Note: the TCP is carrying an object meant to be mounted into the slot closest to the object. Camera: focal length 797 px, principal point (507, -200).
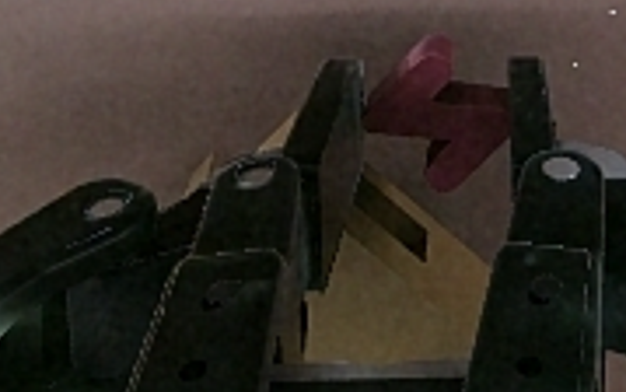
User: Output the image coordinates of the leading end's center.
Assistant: (402, 149)
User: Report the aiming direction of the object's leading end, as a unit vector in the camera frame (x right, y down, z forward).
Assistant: [-0.68, 0.72, 0.14]
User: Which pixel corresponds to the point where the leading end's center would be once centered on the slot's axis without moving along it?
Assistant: (418, 171)
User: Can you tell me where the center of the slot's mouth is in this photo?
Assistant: (380, 208)
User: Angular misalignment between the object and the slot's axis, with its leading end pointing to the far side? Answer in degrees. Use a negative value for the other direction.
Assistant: 3
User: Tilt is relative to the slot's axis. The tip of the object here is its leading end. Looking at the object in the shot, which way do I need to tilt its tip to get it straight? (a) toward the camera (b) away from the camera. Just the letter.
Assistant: a
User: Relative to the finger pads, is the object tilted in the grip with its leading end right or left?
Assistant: left
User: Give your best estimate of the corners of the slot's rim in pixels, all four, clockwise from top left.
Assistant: (338, 155), (428, 231), (424, 263), (329, 183)
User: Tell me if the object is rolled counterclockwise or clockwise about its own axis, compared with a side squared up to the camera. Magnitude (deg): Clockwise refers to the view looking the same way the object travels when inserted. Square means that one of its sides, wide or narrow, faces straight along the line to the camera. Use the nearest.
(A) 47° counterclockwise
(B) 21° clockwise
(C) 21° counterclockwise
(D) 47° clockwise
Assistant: C
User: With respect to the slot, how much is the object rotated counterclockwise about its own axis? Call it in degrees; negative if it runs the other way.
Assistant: 1
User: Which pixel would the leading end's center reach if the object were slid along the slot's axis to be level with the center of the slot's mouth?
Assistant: (364, 186)
